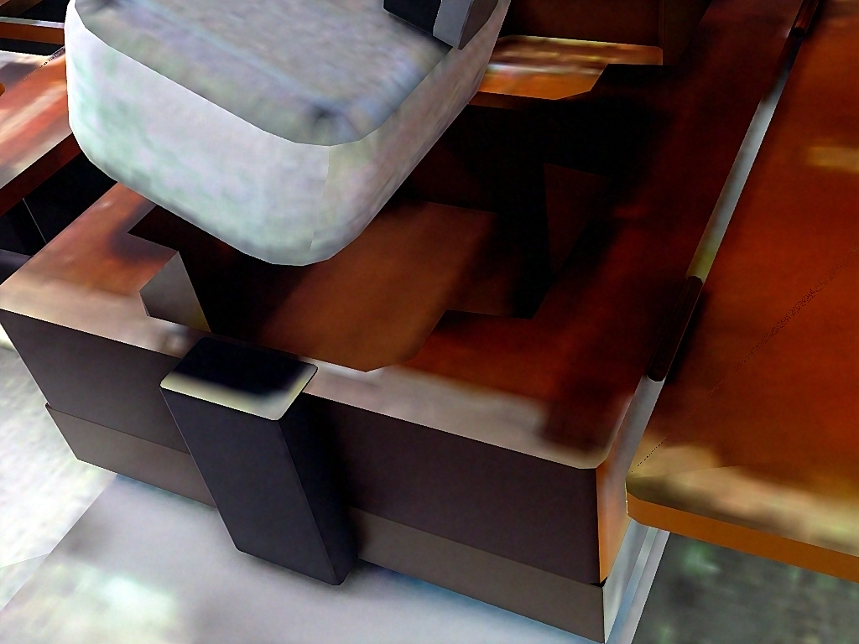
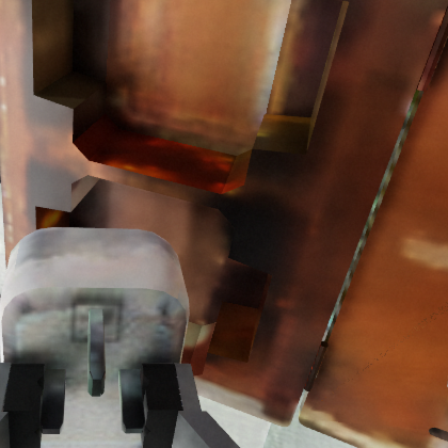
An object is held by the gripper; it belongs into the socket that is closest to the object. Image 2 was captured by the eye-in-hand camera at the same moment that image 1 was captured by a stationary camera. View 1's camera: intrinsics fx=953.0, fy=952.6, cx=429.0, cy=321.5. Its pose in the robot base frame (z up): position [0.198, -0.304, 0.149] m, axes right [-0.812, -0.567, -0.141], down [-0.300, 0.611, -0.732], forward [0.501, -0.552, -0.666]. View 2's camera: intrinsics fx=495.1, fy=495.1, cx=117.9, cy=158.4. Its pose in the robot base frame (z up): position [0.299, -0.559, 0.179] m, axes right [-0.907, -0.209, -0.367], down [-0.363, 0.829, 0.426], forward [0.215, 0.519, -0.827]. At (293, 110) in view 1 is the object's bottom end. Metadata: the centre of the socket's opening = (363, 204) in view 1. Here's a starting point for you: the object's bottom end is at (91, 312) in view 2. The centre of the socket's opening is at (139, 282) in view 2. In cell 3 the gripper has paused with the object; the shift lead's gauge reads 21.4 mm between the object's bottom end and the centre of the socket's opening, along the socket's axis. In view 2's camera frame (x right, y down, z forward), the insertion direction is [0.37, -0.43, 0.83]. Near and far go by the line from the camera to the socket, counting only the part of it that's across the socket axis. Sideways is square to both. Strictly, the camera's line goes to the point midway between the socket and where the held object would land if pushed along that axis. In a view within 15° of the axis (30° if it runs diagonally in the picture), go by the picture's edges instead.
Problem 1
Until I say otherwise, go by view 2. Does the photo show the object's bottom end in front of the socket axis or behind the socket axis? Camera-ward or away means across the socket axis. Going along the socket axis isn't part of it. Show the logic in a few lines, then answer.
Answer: View 2: leading end at (91, 312), socket at (139, 282)
View 1: leading end at (293, 110), socket at (363, 204)
Let g be the gap along the axis, d the offset away from view 2's camera, and s the offset to the right in view 2
s ≈ -10.2 mm
In view 2 it looks 17.7 mm out along the axis: 0.7 g + 0.71 d + 0.03 s = 17.7
In view 1 it looks 21.0 mm out along the axis: 0.83 g - 0.33 d - 0.45 s = 21.0
Solving: g = 21.4 mm, d = 4.2 mm
Answer: Behind
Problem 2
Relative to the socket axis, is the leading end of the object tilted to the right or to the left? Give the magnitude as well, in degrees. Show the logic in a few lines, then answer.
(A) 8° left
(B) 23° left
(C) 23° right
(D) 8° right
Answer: Leading end at (91, 312)
30 mm back along its center line: (91, 384)
If it were straight, that would be at (51, 377)
The difference has a component of 38.0 px to the right
At about 3.27 px/mm, that's 38.0 / 3.27 = 11.6 mm
Its tail end leans asin(11.6 / 30) = 23° that way, so its leading end points to the left
Answer: B
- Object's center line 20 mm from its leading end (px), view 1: (308, 25)
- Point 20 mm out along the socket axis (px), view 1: (344, 120)
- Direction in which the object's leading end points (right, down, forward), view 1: [-0.25, 0.60, 0.76]
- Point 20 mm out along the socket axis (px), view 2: (121, 317)
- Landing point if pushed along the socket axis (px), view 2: (113, 275)
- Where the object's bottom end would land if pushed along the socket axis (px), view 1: (316, 199)
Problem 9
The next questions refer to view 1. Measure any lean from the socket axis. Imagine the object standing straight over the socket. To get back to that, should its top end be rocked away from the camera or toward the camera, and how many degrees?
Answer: Away from the camera, 15 degrees.
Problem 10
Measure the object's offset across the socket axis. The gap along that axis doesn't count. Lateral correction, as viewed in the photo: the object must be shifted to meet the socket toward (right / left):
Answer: Right
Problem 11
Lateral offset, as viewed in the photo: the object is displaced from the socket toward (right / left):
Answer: Left
